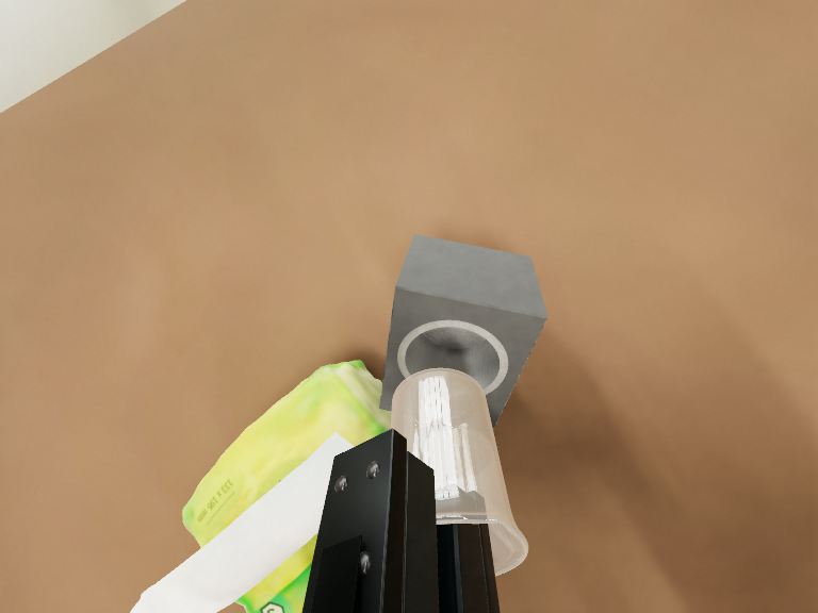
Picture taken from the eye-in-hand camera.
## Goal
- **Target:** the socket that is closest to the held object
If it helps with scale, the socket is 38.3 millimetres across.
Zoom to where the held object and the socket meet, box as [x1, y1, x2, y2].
[270, 300, 570, 600]
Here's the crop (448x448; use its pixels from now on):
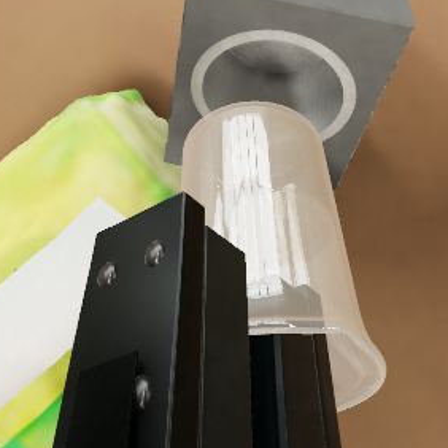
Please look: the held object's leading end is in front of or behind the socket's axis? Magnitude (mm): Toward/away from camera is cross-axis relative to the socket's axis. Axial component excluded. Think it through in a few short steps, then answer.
Leading end at (251, 143), socket at (271, 95)
Gap along the axis ≈ 16.6 mm
Pushed straight in, it lands at (257, 95)
Its miss has a component of 2.3 px away from the viewer
Scale that way ≈ 2.64 px/mm
Offset = 2.3 / 2.64 = 0.9 mm
Final answer: 0.9 mm behind
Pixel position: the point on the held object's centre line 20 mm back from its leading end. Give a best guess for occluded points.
(257, 216)
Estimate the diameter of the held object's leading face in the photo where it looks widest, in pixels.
129
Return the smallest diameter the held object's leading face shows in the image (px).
86
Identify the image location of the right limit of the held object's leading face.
(316, 144)
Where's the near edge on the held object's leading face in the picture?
(255, 96)
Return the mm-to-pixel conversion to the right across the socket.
3.7
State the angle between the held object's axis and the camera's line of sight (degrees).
50
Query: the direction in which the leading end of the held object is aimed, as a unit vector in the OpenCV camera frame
[0.01, -0.57, 0.82]
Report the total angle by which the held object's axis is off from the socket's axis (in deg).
9
